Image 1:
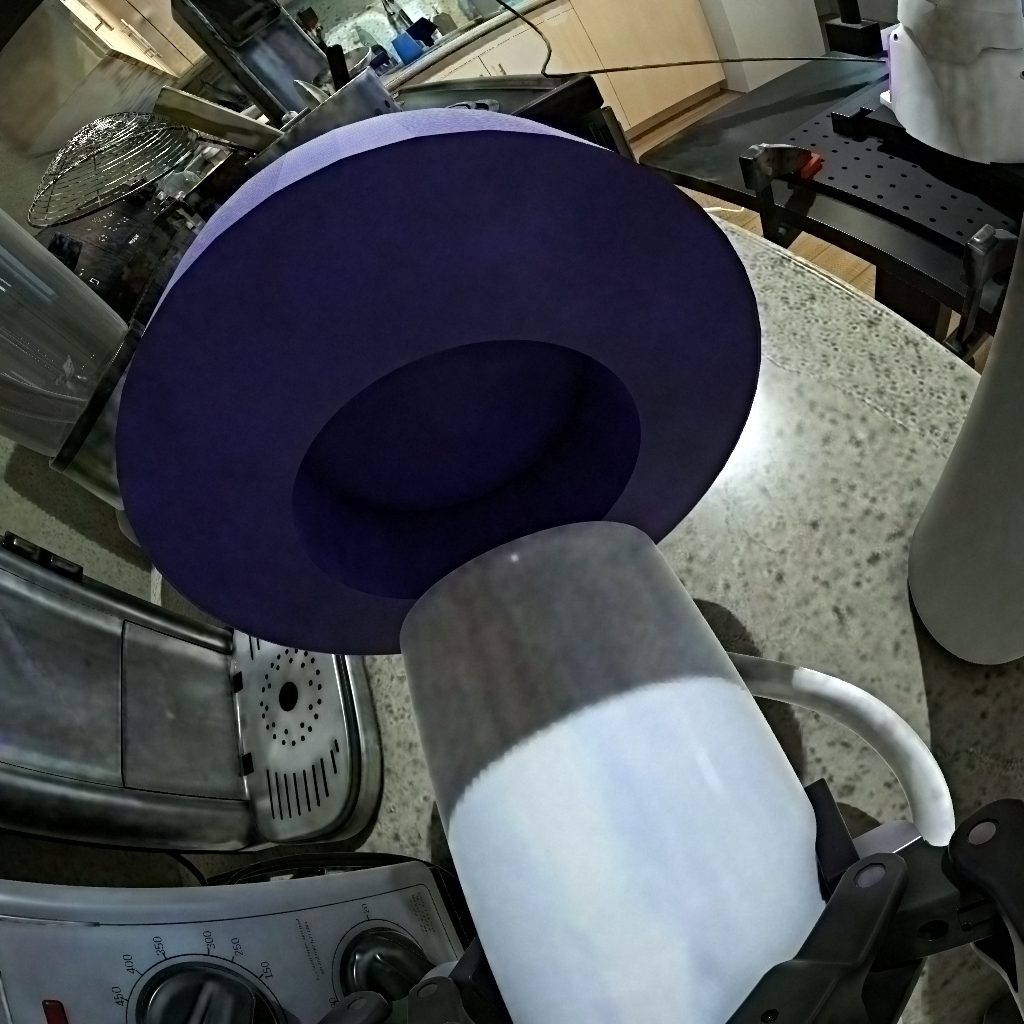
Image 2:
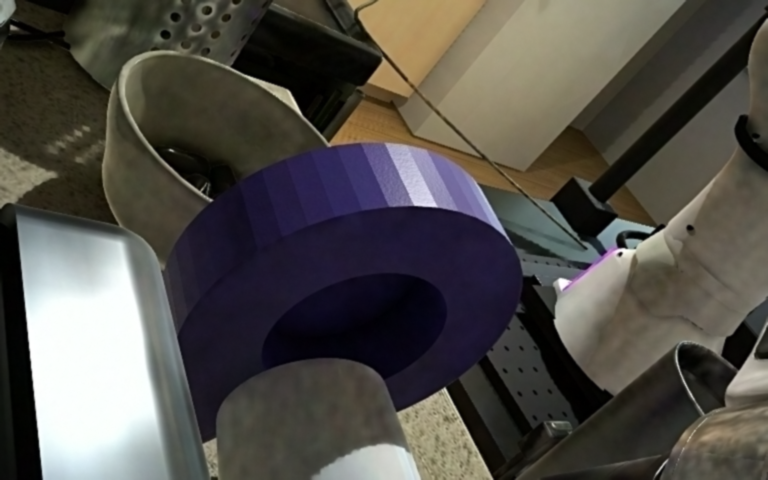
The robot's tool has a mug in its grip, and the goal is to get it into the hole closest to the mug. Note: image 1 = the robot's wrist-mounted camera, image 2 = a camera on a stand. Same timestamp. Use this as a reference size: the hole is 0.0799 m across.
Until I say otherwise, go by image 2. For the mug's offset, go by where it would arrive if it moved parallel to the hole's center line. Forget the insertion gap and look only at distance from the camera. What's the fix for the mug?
Move it toward the camera.
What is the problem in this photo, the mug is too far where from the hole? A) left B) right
A
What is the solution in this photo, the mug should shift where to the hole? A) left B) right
B
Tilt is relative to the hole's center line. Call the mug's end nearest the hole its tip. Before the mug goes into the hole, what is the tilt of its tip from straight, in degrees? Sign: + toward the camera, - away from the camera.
+2°
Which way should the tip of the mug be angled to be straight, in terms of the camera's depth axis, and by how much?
Away from the camera, 2°
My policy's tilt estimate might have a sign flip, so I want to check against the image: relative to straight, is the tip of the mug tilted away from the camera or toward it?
The tip is tilted toward the camera.
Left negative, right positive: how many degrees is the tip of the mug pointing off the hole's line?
4°
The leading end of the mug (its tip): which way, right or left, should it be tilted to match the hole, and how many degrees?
Left, 4°
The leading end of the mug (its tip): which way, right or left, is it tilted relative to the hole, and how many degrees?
Right, 4°
